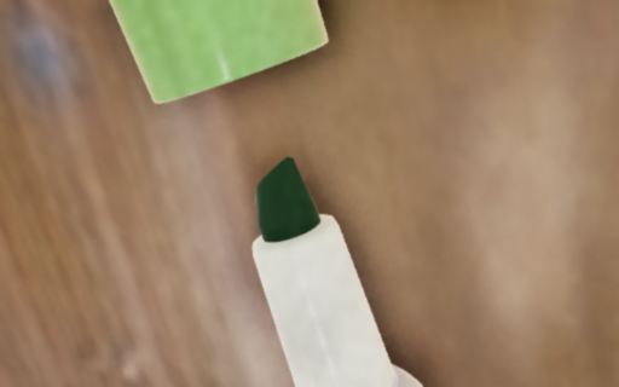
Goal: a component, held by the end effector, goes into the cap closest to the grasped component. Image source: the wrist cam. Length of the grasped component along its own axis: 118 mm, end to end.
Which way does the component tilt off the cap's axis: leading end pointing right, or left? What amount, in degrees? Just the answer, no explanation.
1° right
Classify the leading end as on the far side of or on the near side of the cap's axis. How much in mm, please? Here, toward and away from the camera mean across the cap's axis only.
Unclear from this view: somewhere between 8 mm to the near side and 2 mm to the far side. I'd look again from closer, or from another side.
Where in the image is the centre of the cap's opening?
[242, 72]
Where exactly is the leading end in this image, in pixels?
[275, 159]
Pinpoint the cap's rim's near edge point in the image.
[243, 76]
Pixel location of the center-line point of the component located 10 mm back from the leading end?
[312, 264]
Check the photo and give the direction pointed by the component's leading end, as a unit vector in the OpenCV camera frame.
[-0.31, -0.92, -0.24]
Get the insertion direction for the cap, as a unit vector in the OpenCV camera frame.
[-0.33, -0.91, -0.24]
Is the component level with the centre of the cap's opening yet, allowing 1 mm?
No
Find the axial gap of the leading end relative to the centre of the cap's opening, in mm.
8
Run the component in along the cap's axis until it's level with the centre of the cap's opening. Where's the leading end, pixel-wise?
[244, 72]
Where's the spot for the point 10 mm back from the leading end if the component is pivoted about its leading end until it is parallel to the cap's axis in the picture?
[313, 263]
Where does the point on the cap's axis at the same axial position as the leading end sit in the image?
[272, 156]
